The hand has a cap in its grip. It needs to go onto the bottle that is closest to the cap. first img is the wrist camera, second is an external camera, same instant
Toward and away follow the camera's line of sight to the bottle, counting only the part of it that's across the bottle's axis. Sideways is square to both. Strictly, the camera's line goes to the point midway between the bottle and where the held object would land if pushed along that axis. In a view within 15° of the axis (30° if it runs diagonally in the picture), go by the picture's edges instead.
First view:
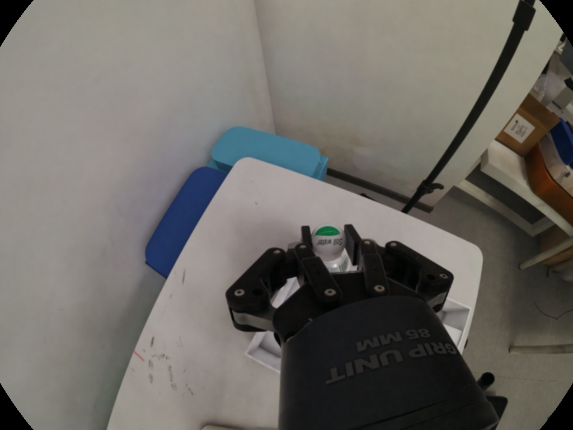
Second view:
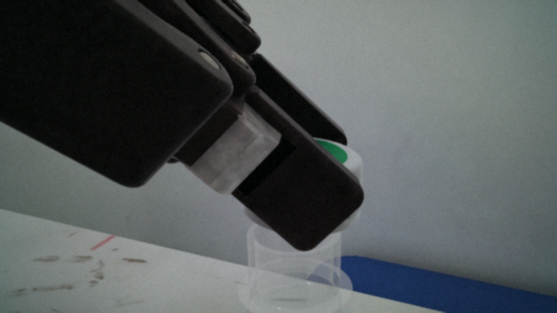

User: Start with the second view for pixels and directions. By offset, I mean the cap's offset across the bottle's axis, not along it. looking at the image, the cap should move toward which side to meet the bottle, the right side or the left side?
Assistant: the left side
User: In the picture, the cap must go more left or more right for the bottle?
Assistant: More left
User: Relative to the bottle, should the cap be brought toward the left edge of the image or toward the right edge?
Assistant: It should be brought toward the left edge.
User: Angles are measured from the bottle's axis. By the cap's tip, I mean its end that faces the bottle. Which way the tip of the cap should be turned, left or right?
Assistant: It should be turned to the right.
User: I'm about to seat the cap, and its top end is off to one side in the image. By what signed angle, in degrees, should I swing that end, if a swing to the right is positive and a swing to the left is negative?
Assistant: -4.7°
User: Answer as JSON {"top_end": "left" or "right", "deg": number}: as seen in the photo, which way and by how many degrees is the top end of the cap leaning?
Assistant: {"top_end": "right", "deg": 4.7}
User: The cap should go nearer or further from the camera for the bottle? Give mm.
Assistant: Nearer, 6.2 mm.
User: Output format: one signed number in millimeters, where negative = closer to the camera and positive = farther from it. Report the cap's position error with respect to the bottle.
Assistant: 6.2
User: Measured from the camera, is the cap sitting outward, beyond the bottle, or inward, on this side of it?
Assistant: Outward
